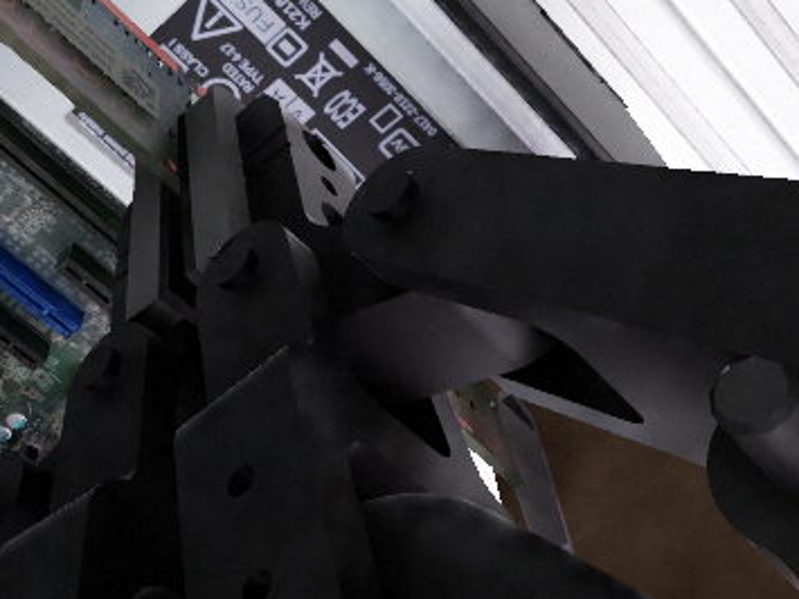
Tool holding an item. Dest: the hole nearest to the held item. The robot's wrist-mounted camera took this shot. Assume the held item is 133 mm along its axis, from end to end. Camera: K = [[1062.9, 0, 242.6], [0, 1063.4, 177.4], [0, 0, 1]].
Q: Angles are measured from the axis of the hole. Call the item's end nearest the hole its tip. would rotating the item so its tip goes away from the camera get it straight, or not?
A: no
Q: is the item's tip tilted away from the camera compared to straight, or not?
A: yes
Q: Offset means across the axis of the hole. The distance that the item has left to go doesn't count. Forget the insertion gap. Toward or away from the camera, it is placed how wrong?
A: Too far away from the camera
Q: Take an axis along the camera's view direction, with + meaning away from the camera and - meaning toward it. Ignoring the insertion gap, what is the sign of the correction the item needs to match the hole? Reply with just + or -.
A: -
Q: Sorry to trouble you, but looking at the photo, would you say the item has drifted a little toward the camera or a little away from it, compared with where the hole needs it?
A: away
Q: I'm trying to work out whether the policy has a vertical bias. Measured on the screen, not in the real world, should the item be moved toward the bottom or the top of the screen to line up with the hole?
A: Bottom
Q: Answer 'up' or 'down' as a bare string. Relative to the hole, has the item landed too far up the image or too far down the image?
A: up
